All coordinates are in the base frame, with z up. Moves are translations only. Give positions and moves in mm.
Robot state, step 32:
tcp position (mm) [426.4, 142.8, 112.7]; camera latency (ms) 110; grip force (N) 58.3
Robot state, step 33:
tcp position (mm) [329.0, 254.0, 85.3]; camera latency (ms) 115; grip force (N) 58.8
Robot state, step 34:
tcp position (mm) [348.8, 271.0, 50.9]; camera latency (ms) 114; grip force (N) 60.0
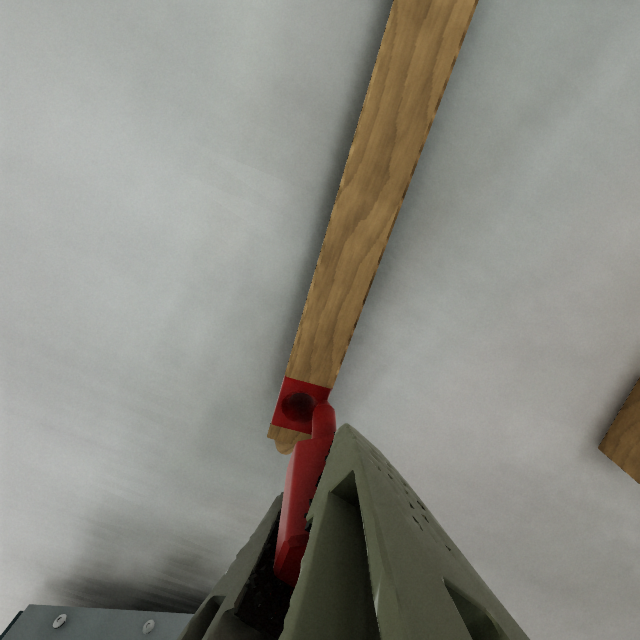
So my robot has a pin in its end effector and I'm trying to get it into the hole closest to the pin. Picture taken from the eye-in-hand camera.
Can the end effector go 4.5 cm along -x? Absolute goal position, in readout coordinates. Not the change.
[303.8, 271.0, 50.9]
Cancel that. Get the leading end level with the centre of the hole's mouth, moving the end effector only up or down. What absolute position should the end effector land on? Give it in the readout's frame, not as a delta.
[348.8, 271.0, 50.4]
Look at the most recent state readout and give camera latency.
114 ms
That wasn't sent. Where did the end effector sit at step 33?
[329.0, 254.0, 85.3]
